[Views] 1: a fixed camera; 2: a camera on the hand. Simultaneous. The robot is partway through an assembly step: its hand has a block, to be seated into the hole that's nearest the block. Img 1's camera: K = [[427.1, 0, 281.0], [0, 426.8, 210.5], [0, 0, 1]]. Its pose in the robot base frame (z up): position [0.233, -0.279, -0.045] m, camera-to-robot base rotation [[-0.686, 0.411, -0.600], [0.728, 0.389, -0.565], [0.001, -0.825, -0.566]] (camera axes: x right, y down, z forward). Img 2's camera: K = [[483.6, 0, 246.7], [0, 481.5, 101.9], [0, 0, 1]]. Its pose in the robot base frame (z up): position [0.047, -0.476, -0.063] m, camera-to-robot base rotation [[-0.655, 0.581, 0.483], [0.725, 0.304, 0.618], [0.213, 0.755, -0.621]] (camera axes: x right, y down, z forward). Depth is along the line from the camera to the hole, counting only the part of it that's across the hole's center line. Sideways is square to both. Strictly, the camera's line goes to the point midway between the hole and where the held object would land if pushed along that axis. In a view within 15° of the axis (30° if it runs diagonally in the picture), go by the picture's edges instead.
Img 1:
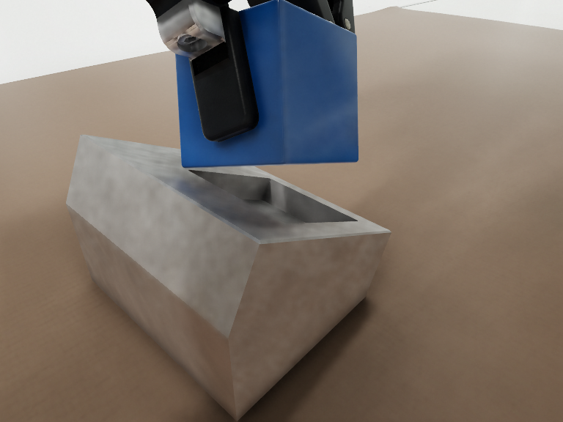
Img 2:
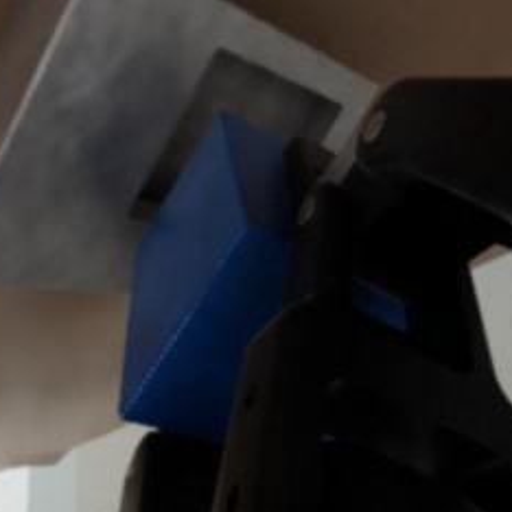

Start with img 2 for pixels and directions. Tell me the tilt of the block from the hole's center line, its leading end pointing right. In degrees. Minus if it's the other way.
14
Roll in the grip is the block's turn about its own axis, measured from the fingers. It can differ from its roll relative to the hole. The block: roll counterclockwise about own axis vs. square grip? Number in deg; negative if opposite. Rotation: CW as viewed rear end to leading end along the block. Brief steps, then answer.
Across its leading end, its midline runs from [174, 182] to [322, 244]
Square in the fingers, that would run from [174, 183] to [323, 243]
So it's rolled about 1° clockwise
So: -1
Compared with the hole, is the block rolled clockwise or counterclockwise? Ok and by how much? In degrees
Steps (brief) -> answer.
Across its leading end, its midline runs from [174, 182] to [322, 244]
Matched to the hole, that would run from [174, 181] to [322, 244]
So it's rolled about 1° counterclockwise
So: 1° counterclockwise
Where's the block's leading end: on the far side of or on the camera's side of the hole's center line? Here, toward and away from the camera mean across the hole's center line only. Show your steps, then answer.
Img 2: leading end at [252, 214], hole at [244, 157]
Img 1: leading end at [272, 165], hole at [276, 196]
Let g be the gap along the axis, d the offset away from img 2's camera, and s the offset to the right in img 2
s ≈ -9.4 mm
In img 2 it looks 13.3 mm out along the axis: 0.69 g + 0.72 d + 0.03 s = 13.3
In img 1 it looks 10.7 mm out along the axis: 0.98 g - 0.18 d + 0.1 s = 10.7
Solving: g = 13.0 mm, d = 6.4 mm
So: Far side
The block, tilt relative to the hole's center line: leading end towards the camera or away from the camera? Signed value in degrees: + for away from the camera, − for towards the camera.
17
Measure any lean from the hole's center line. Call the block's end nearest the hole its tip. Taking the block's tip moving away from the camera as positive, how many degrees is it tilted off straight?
17°
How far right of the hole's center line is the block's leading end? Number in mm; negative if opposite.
-9.4
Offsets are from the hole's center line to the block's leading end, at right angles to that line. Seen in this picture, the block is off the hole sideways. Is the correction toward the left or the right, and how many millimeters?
Toward the right, 9.4 mm
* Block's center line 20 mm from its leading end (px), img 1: [270, 112]
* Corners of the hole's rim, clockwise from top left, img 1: [186, 169], [269, 178], [359, 221], [285, 223]
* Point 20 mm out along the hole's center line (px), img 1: [291, 150]
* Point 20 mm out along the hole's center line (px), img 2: [280, 194]
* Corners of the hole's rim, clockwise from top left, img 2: [217, 45], [344, 105], [264, 240], [125, 218]
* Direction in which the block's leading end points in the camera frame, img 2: [-0.14, -0.37, 0.92]
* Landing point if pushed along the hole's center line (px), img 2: [231, 189]
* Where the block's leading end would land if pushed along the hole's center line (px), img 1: [262, 197]
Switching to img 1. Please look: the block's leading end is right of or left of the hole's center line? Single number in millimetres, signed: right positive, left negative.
-5.2
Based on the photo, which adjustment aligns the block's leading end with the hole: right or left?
Right
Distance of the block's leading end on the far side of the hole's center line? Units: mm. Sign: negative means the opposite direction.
-10.0
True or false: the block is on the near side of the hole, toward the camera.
True
